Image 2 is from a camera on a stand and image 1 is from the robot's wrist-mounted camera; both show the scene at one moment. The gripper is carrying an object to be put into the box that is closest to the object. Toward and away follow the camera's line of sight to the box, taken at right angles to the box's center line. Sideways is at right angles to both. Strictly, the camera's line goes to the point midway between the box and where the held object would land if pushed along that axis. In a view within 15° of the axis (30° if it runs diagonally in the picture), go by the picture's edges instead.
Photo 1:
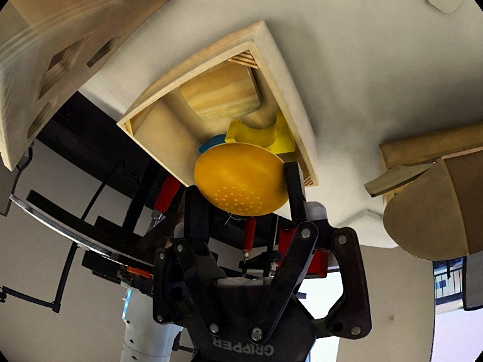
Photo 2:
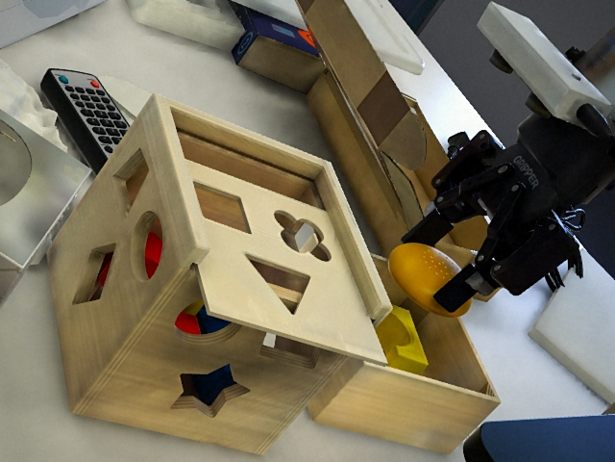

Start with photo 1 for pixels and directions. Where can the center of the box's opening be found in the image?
(216, 152)
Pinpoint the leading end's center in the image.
(243, 177)
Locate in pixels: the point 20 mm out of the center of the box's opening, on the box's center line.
(210, 173)
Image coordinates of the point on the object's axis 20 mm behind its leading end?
(238, 200)
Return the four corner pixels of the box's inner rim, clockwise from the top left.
(120, 125), (248, 49), (314, 184), (204, 199)
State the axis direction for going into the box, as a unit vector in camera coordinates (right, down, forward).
[0.17, -0.82, 0.55]
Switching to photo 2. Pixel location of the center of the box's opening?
(406, 316)
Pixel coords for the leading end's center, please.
(426, 284)
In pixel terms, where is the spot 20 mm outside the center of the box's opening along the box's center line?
(422, 298)
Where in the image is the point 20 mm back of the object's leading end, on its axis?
(441, 266)
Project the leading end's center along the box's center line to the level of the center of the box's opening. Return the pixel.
(411, 301)
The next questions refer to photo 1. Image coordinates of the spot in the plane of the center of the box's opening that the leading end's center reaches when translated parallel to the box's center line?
(247, 158)
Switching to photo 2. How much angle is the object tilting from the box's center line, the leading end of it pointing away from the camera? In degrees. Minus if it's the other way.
2
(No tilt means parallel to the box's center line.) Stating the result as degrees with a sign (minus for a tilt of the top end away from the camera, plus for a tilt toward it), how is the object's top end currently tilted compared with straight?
+2°
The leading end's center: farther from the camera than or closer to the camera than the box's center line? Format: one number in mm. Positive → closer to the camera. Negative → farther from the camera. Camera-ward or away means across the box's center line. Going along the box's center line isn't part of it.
-24
